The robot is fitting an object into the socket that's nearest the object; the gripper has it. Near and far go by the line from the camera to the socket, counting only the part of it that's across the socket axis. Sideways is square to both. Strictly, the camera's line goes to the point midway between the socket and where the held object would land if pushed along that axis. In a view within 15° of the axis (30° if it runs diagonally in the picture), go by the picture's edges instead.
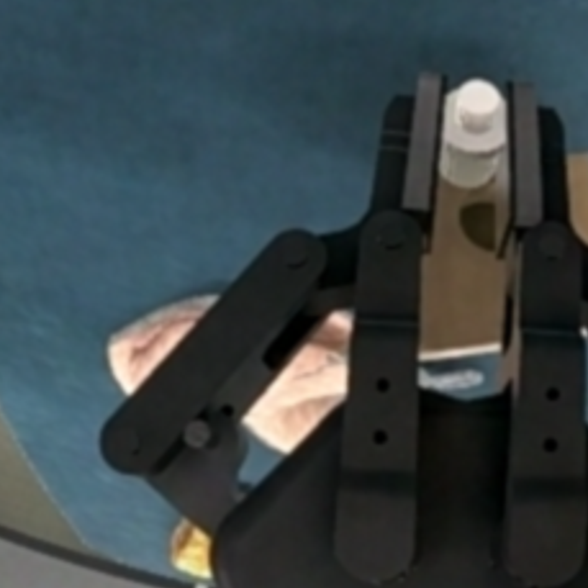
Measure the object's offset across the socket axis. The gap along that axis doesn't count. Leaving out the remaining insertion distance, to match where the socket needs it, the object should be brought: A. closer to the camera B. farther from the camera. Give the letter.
A

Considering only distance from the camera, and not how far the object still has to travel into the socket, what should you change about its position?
Move it closer to the camera

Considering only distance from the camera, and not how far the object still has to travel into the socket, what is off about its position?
It is too far from the camera

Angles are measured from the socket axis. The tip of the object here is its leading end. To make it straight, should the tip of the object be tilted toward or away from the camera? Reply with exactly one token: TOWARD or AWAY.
AWAY

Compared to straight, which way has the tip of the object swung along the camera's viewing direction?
Toward the camera

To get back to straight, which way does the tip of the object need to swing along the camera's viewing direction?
Away from the camera

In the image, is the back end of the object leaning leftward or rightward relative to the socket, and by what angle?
Leftward, 8°

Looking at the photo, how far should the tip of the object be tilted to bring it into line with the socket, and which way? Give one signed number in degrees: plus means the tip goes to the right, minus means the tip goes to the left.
-8°

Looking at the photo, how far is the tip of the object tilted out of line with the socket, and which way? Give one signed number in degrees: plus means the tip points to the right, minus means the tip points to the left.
8°

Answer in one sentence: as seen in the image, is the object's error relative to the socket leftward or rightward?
Its error is leftward.

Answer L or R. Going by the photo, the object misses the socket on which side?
L

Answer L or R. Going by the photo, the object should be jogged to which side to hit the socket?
R
